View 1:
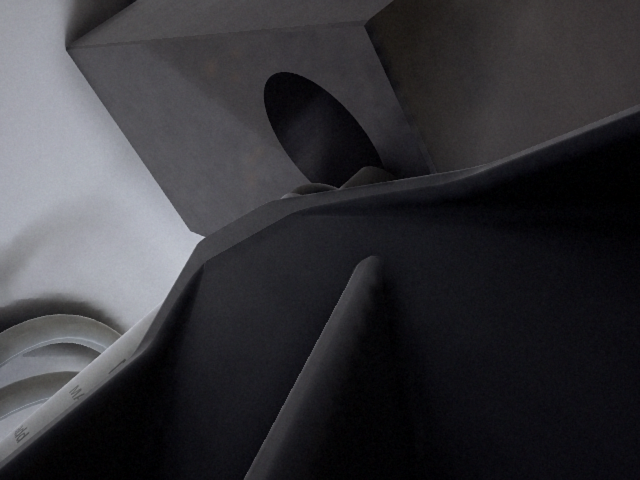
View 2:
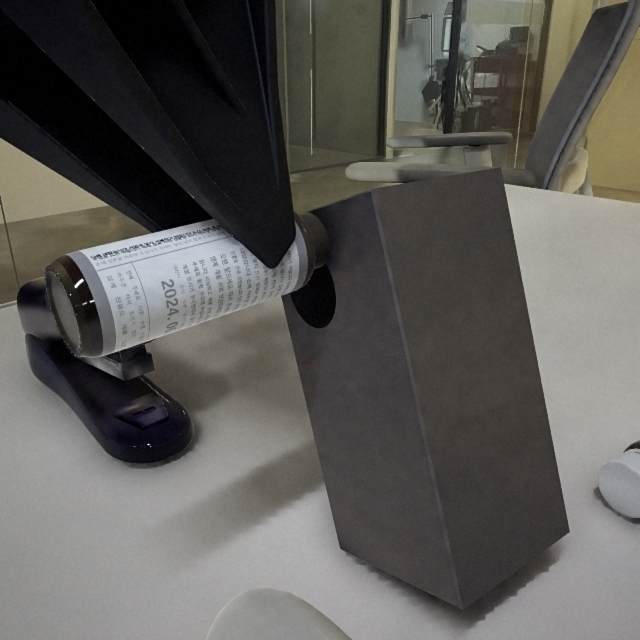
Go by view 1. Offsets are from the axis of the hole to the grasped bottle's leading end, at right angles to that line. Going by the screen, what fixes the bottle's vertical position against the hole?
Bring it higher

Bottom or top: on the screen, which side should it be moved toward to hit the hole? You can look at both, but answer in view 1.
top

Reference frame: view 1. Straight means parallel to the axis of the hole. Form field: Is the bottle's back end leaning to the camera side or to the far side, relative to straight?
The back end leans 4° to the far side.

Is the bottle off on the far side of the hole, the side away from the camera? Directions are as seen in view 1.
No

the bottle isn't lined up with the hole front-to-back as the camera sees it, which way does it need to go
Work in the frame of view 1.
back, away from the camera

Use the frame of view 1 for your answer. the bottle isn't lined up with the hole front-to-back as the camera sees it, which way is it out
forward, toward the camera
